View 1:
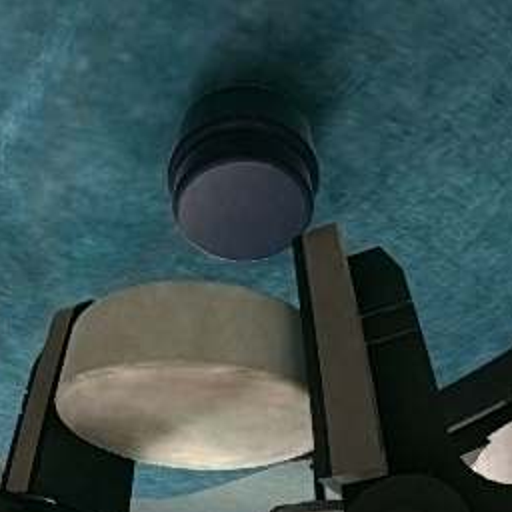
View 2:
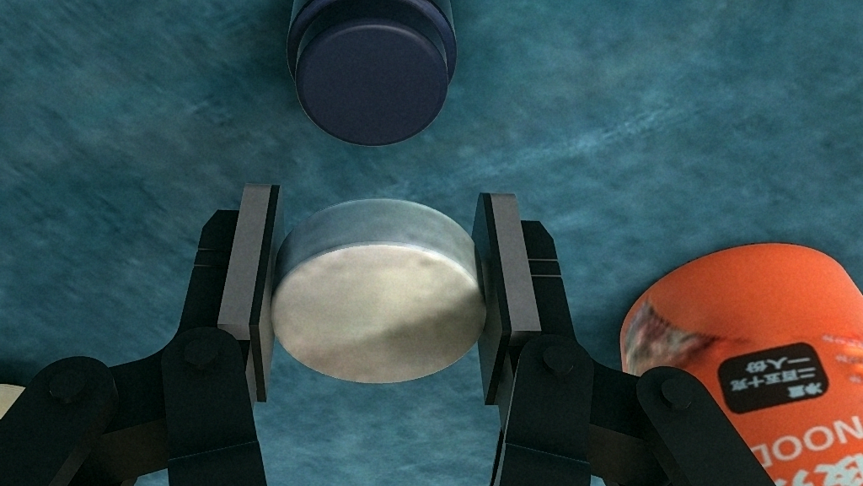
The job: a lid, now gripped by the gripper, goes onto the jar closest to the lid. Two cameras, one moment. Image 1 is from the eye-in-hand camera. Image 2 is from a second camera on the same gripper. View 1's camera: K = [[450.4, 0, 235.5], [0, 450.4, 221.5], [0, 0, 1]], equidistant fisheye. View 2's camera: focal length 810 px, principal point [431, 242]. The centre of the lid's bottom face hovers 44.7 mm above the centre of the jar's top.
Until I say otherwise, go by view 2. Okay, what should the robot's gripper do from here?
Shift the lid 1.7 mm left and 11.5 mm toward the camera. Then push it straight on.
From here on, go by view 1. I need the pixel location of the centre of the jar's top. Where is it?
[243, 216]
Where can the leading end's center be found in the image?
[198, 359]
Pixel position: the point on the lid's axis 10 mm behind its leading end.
[195, 418]
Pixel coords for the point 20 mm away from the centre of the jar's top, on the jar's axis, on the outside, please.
[242, 280]
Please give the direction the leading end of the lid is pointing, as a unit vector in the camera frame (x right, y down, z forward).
[0.01, -0.68, 0.74]
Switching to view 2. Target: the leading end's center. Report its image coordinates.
[379, 272]
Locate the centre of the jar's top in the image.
[372, 89]
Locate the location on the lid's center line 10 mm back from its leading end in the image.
[378, 311]
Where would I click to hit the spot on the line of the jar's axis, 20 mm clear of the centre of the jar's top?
[371, 146]
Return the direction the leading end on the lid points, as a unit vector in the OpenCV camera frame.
[-0.04, -0.71, 0.71]
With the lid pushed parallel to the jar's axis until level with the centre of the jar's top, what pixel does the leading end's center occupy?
[379, 130]
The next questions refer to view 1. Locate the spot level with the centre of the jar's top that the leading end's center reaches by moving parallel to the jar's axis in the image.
[213, 184]
